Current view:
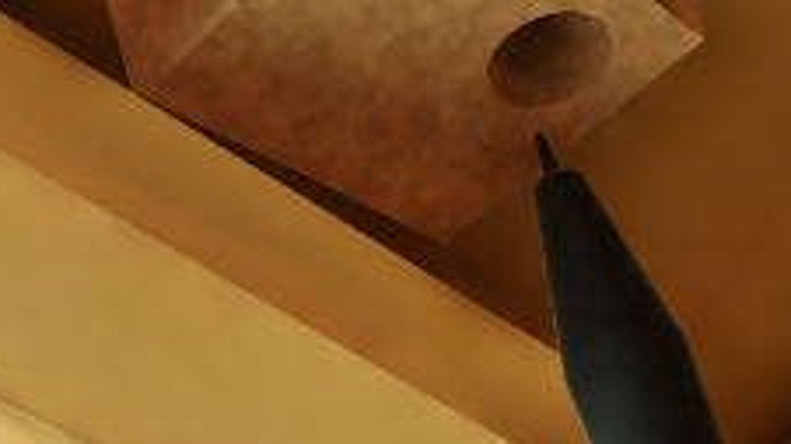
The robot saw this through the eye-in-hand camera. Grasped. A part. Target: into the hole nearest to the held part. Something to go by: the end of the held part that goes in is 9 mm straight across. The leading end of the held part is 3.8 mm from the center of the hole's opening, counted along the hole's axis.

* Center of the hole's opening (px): [549, 60]
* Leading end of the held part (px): [537, 133]
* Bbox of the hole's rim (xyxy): [487, 11, 612, 107]
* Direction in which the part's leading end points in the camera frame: [-0.31, -0.87, 0.38]
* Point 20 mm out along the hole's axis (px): [638, 279]
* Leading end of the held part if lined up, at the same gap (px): [565, 100]
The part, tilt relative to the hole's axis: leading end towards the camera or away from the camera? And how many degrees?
Towards, 0.4 deg
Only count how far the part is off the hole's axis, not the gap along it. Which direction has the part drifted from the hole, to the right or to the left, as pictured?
It has drifted to the left.
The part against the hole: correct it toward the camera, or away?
toward the camera
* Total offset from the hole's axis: 3.6 mm
